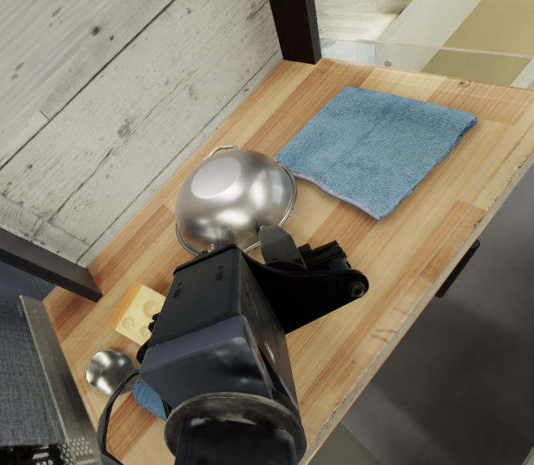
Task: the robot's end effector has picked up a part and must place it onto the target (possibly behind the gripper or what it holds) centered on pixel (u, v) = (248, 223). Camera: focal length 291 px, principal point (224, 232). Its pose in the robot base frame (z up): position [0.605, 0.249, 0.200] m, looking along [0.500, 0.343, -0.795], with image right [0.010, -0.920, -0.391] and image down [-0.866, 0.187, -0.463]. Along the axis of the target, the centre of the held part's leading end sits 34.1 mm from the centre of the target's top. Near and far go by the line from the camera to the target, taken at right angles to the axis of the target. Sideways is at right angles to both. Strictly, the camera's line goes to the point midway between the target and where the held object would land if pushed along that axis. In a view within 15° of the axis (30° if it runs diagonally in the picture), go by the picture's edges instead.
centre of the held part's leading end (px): (235, 202)
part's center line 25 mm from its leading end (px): (220, 179)
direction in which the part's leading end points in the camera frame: [0.42, 0.57, 0.70]
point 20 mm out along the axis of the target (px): (240, 211)
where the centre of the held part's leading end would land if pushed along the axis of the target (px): (250, 225)
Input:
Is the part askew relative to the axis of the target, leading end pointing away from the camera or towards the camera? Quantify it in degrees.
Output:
towards, 8°
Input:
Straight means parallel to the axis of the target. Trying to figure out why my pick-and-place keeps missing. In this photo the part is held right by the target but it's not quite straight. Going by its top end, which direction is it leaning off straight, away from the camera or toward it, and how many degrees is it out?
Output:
Away from the camera, 8°
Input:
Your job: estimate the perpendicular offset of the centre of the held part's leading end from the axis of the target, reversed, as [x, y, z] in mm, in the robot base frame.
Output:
[1.9, 1.4, 0.0]
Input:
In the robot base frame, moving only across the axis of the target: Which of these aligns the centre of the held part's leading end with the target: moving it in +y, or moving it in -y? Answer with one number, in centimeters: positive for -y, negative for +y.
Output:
-0.14
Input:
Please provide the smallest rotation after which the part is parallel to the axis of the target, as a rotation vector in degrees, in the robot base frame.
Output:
[2, -8, 0]
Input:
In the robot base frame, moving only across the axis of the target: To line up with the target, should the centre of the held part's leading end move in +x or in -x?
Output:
+x
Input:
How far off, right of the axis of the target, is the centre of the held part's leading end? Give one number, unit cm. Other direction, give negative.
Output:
0.04
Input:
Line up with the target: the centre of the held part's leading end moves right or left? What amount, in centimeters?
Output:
left, 0.04 cm
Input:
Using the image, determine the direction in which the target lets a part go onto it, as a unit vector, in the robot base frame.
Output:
[0.00, 0.00, -1.00]
